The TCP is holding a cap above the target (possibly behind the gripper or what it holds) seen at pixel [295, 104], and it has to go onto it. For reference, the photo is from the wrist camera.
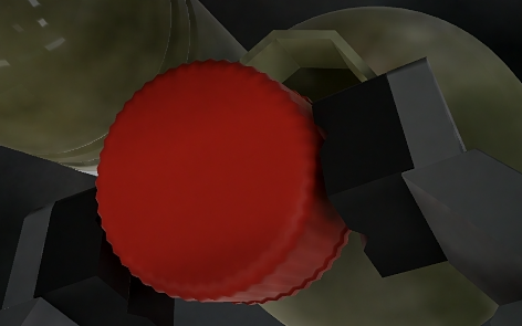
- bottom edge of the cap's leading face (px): (254, 304)
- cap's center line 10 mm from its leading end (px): (223, 182)
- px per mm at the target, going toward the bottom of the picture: 6.4
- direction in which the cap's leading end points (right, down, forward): [0.41, 0.23, 0.88]
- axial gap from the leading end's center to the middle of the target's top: 3.5 mm
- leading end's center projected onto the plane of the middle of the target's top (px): (259, 194)
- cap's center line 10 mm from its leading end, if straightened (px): (226, 180)
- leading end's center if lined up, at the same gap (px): (289, 98)
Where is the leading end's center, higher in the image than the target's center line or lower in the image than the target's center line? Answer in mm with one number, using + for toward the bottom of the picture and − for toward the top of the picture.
13.2
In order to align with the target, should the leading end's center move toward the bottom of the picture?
no
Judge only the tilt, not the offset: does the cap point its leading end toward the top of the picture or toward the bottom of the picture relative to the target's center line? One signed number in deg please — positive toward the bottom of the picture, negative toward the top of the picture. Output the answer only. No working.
-1
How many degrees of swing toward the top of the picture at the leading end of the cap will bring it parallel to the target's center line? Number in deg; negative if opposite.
-1
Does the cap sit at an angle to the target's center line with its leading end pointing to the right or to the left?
right
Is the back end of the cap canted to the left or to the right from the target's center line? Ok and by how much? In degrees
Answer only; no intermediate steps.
left, 3°
